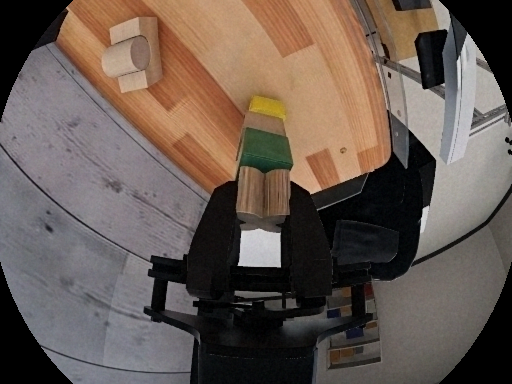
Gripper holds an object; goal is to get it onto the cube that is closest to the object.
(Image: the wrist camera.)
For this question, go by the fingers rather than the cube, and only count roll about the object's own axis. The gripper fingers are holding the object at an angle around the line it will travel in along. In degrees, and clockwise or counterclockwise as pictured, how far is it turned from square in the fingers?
3.5 degrees, clockwise
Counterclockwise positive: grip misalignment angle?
-3.5°
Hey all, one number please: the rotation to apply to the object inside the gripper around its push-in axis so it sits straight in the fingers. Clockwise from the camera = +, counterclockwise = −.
-3.5°
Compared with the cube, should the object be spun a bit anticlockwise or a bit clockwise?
clockwise
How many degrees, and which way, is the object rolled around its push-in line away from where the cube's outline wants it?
11.0° counterclockwise.
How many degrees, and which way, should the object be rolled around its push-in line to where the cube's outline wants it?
11.0° clockwise.
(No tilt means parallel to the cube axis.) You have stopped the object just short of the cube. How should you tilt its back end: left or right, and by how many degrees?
Right, 2.2°
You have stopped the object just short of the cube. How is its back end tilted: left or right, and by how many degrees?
Left, 2.2°
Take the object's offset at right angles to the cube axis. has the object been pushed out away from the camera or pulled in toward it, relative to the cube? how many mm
pulled in toward the camera, 3.1 mm
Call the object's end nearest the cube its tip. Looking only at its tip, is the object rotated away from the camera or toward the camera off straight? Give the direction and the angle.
Toward the camera, 10.0°
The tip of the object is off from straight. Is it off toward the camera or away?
toward
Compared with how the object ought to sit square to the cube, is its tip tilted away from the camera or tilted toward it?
Toward it
